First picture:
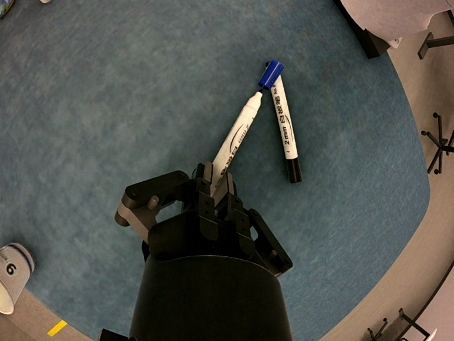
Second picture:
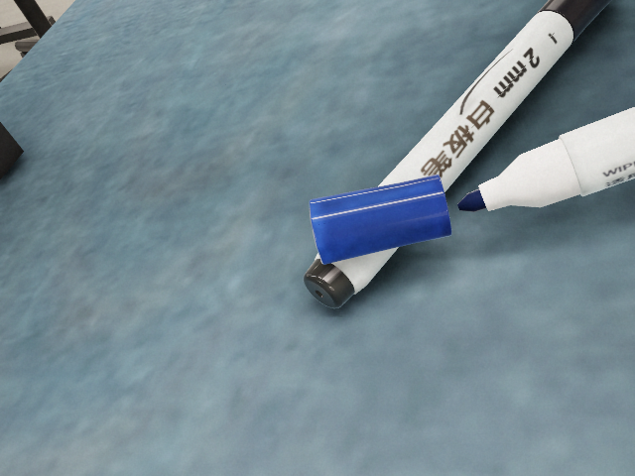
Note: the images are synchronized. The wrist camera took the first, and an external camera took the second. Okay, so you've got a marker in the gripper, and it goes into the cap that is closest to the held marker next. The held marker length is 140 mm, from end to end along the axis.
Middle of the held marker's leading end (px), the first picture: [261, 89]
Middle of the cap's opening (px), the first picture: [263, 86]
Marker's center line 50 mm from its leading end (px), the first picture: [240, 128]
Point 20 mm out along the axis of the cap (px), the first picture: [254, 102]
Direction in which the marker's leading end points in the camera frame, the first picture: [0.48, -0.88, 0.06]
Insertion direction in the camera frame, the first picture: [0.51, -0.85, -0.15]
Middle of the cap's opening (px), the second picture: [445, 204]
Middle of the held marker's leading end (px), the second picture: [458, 207]
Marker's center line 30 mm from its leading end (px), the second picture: [588, 159]
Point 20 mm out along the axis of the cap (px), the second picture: [532, 186]
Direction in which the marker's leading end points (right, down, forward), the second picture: [-0.90, 0.34, 0.27]
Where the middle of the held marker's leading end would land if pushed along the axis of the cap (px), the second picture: [445, 210]
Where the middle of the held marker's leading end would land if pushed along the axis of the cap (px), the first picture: [263, 87]
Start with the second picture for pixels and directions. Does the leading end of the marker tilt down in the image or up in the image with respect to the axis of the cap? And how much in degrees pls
Down, 8.4 degrees
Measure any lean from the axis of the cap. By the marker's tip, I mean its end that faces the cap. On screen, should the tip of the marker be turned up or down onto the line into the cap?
up
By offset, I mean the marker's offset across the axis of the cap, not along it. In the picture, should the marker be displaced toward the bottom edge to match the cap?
No
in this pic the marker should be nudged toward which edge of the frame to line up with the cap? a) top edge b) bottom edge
a
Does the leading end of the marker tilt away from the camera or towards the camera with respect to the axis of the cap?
Away
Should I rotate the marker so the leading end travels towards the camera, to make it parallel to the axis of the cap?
Yes
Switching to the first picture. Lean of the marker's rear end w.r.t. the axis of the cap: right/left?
Right
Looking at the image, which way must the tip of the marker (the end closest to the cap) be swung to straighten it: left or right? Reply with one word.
right
